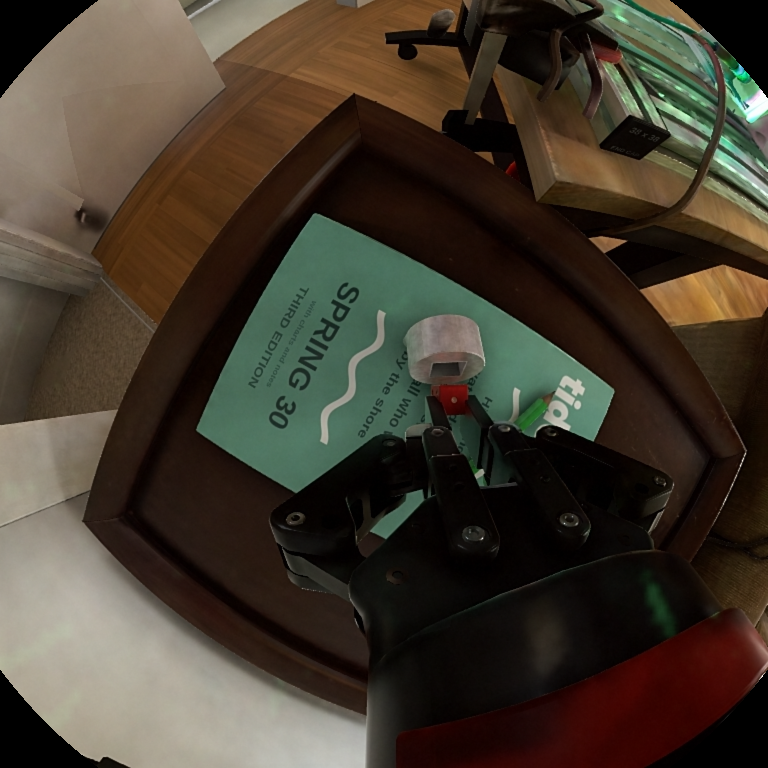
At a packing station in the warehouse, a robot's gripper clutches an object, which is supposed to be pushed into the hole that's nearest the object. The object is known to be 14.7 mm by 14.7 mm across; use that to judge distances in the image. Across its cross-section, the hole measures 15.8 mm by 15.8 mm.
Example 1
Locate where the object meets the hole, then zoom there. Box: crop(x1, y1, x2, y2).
crop(400, 320, 500, 420)
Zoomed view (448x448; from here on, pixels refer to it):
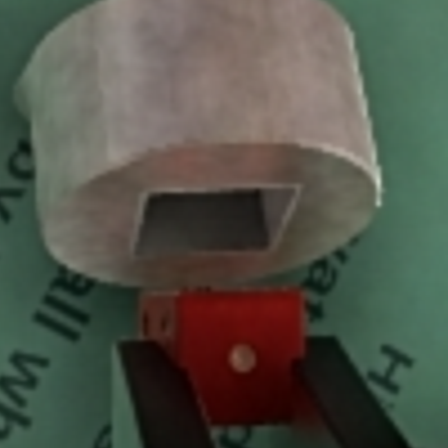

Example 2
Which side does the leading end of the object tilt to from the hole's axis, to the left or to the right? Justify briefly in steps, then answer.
Leading end at x=218, y=290
10 mm back along its center line: x=221, y=379
If it were straight, that would be at x=229, y=374
The difference has a component of 8.5 px to the left
At about 8.96 px/mm, that's 8.5 / 8.96 = 0.9 mm
Its back end leans asin(0.9 / 10) = 5° that way, so its leading end points to the right
Final answer: right

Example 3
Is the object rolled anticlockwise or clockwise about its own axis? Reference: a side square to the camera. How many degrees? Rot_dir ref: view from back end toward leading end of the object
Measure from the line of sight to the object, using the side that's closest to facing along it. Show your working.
Across its leading end, its midline runs from x=156, y=292 to x=278, y=288
Square to the camera, that would run from x=153, y=292 to x=283, y=288
So it's rolled about 20° clockwise
Final answer: 20° clockwise

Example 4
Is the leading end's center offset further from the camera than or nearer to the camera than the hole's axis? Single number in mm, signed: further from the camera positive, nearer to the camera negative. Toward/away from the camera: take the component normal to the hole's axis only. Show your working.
Leading end at x=218, y=290, hole at x=212, y=222
Gap along the axis ≈ 4.3 mm
Pushed straight in, it lands at x=214, y=255
Its miss has a component of 32.6 px further from the camera
Scale that way ≈ 3.62 px/mm
Offset = 32.6 / 3.62 = 9.0 mm
Final answer: +9.0

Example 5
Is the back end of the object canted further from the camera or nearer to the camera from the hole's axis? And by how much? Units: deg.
21° further

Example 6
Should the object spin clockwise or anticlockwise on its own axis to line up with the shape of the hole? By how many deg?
10° anticlockwise
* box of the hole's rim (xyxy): [133, 186, 297, 256]
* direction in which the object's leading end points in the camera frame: [-0.03, -1.00, 0.01]
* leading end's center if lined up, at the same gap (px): x=217, y=259
